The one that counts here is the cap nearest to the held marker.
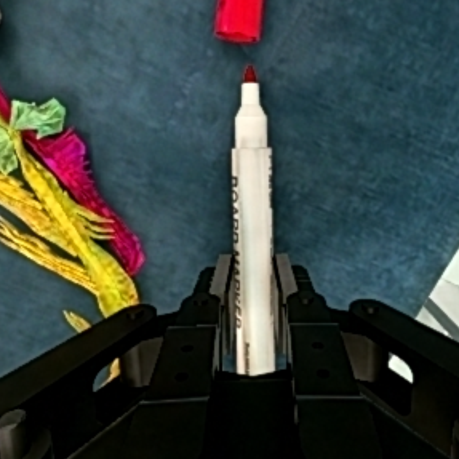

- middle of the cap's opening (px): [237, 37]
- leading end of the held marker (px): [249, 65]
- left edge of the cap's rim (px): [220, 35]
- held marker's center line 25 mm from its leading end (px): [251, 130]
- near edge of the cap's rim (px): [237, 33]
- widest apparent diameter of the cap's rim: 33 px
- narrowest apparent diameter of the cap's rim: 7 px
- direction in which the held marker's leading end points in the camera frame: [-0.02, -1.00, -0.09]
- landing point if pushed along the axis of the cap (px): [252, 39]
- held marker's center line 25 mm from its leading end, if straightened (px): [242, 129]
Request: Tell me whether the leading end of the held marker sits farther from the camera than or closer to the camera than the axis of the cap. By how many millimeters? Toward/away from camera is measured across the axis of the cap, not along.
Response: Can't tell exactly from this view: probably between 12.0 mm closer and 1.0 mm farther. A closer look or another angle would help.
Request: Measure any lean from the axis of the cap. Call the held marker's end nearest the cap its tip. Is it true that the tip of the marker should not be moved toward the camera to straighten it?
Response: No
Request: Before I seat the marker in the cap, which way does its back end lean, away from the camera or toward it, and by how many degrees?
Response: Toward the camera, by 4 degrees.
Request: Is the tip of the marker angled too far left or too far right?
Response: Too far left
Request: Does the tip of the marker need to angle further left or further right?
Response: Further right
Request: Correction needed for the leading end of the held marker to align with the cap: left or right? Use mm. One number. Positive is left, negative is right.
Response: 6.2
